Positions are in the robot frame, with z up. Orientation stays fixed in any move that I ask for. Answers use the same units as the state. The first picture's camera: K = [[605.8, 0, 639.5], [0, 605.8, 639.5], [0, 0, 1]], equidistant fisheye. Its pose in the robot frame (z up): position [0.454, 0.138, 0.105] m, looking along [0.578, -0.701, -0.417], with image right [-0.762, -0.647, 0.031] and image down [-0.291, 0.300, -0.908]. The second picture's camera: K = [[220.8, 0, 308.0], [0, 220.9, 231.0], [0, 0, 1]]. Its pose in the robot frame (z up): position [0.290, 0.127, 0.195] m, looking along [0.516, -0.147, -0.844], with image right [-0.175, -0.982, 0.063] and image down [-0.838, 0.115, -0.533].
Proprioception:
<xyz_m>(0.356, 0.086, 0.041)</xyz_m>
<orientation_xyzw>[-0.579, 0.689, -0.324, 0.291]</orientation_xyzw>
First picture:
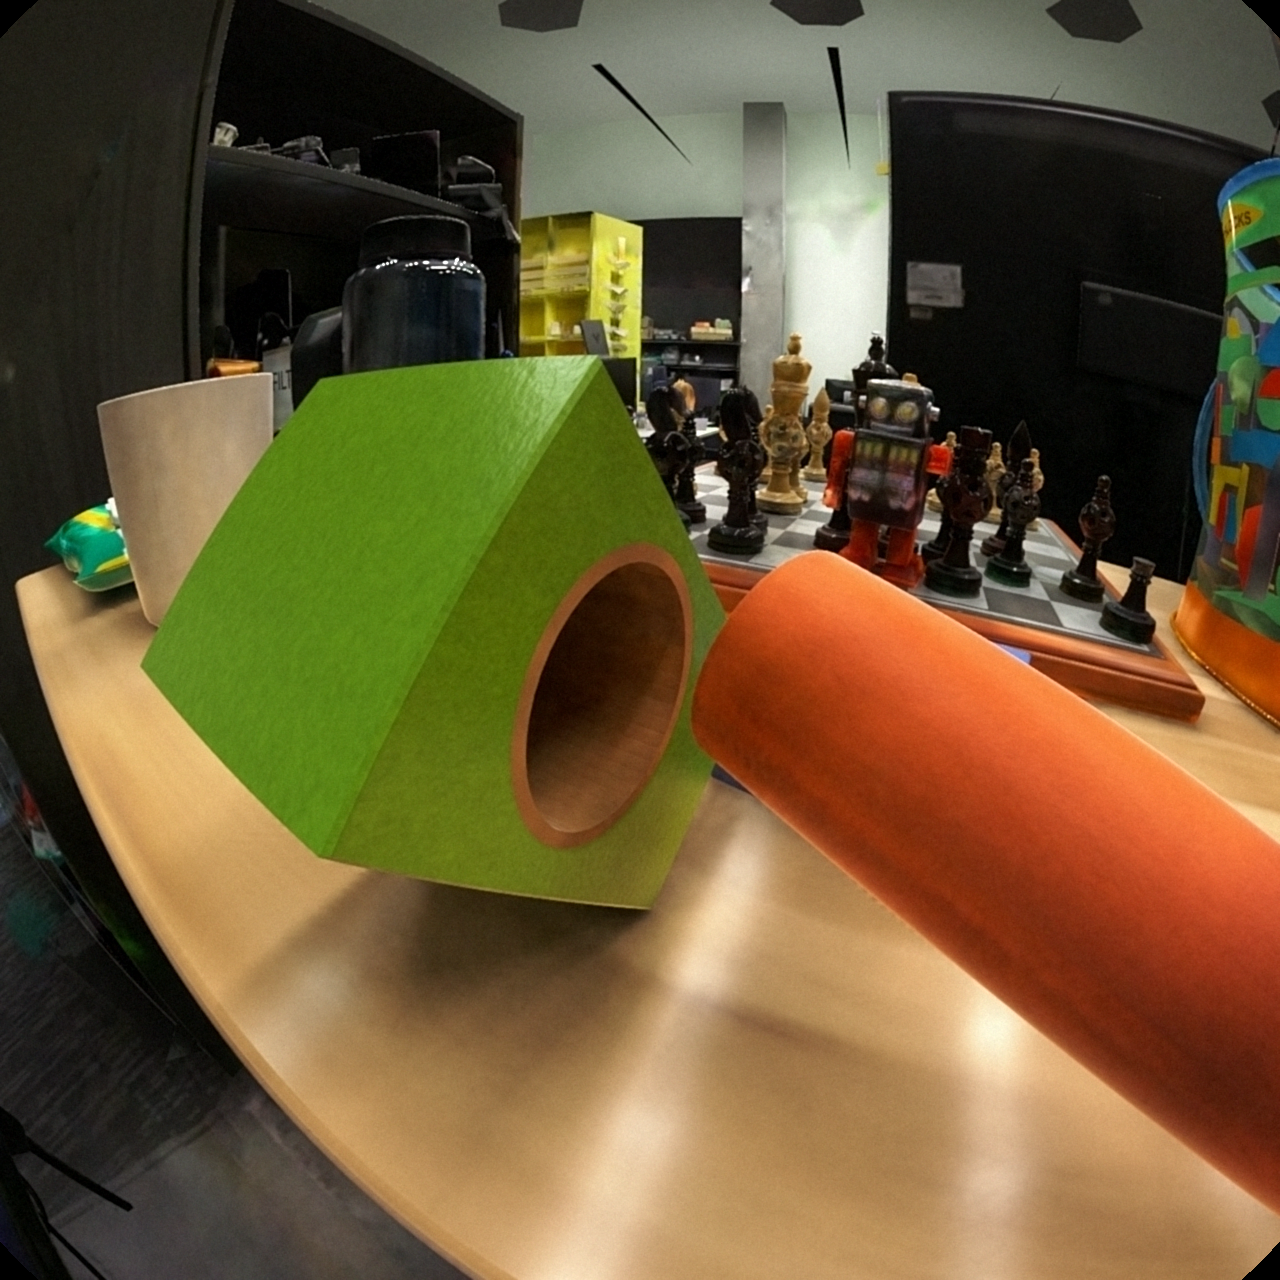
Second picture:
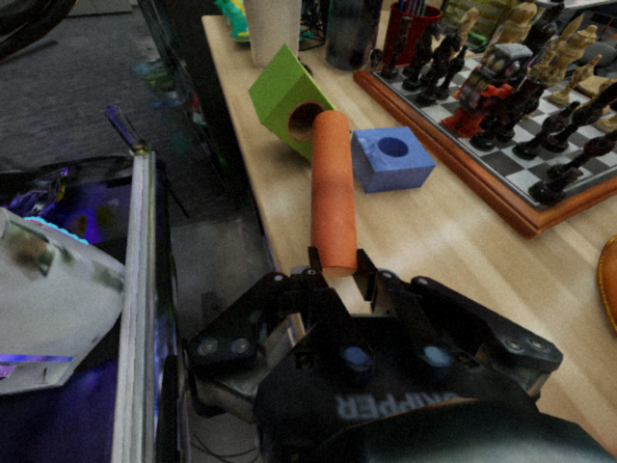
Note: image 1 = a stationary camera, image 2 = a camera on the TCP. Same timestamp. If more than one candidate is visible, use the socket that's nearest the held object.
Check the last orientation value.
[-0.579, 0.689, -0.324, 0.291]
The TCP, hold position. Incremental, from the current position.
(0.000, 0.000, 0.000)
